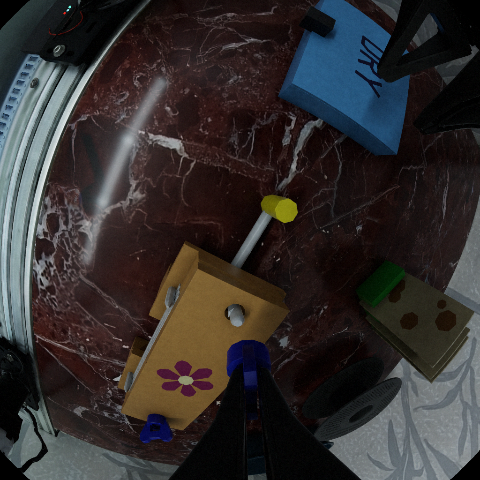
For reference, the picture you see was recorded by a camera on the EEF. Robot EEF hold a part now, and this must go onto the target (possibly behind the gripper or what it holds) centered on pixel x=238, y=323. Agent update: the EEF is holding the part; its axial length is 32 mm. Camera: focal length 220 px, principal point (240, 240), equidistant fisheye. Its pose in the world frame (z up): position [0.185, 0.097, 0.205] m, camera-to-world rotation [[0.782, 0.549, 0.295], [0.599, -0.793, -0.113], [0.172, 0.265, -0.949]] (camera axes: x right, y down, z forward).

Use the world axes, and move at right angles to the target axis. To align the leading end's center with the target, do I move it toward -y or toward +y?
-y
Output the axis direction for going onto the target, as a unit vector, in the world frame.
[0.00, 0.00, -1.00]
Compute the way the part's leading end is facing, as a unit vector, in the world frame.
[0.11, 0.10, -0.99]
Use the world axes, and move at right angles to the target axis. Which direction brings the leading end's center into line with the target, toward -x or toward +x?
+x
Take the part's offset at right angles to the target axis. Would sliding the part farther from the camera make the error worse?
No
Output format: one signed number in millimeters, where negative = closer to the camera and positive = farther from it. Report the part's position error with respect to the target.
-3.8
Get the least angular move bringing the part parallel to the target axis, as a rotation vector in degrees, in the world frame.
[-6, 6, 0]
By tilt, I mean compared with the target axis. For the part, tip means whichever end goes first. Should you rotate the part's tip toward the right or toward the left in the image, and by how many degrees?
Toward the left, 8°
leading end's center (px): (247, 353)
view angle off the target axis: 38 degrees
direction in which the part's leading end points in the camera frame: [-0.02, -0.28, 0.96]
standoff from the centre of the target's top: 32.1 mm
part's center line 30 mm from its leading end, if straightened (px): (262, 399)
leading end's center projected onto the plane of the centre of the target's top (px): (237, 318)
